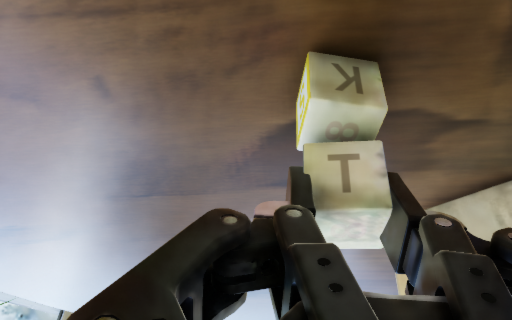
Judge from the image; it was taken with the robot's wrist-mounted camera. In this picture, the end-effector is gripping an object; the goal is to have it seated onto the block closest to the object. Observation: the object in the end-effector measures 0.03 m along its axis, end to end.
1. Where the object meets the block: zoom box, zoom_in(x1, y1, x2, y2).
zoom_in(200, 70, 430, 300)
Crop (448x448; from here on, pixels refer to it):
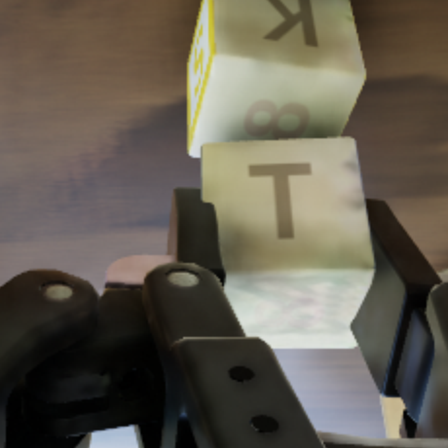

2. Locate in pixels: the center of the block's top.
(272, 119)

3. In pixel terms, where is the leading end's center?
(274, 184)

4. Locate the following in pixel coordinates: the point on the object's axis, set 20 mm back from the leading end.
(281, 265)

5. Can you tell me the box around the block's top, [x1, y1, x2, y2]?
[186, 53, 370, 178]

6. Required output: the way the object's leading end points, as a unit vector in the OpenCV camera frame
[0.05, -0.78, 0.62]

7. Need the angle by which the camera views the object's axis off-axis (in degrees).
52.3

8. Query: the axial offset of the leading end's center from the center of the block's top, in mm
3

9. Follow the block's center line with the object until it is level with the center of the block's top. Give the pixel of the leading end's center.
(273, 174)

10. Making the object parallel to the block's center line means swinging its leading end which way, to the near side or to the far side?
Far side

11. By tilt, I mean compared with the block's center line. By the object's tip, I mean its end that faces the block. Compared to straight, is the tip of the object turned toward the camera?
Yes

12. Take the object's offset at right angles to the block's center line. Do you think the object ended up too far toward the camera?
No

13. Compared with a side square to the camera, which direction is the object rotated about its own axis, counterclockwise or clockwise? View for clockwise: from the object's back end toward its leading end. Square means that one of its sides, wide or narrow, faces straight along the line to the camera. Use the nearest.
Clockwise

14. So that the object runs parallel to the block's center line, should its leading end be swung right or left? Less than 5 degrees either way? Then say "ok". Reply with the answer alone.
ok

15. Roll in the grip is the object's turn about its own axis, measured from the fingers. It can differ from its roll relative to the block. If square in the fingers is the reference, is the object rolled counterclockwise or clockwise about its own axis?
Counterclockwise

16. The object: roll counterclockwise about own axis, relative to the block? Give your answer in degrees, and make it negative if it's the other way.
12.5

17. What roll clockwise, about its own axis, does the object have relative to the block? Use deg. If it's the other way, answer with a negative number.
-12.5
